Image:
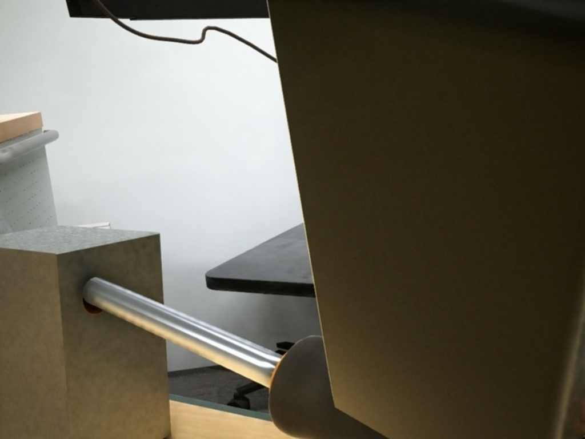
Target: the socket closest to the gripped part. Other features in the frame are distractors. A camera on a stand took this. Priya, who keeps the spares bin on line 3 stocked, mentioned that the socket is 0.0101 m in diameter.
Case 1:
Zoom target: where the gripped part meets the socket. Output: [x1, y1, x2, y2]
[30, 210, 190, 370]
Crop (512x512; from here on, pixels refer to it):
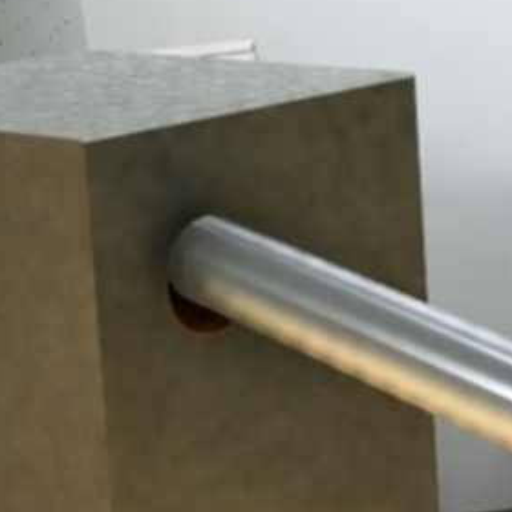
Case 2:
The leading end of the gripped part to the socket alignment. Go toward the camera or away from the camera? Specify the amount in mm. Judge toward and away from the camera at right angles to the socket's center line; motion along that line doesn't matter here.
away, 3.8 mm
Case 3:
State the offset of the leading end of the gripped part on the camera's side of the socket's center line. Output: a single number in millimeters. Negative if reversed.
+3.8
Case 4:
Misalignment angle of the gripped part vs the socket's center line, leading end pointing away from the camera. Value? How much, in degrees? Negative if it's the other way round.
+3
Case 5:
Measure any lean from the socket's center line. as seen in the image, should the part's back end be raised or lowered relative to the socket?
it should be raised.
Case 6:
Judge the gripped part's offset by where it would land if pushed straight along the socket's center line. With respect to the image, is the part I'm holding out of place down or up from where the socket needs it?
up
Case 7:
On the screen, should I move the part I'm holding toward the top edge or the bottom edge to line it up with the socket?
bottom
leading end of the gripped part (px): [201, 256]
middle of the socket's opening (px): [211, 279]
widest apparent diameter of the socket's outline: 110 px
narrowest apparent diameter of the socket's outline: 82 px
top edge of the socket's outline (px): [221, 225]
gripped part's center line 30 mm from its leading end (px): [417, 352]
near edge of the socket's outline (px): [168, 273]
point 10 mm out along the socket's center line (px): [286, 290]
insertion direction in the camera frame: [-0.84, -0.04, 0.54]
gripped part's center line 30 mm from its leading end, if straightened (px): [446, 290]
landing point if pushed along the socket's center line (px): [183, 253]
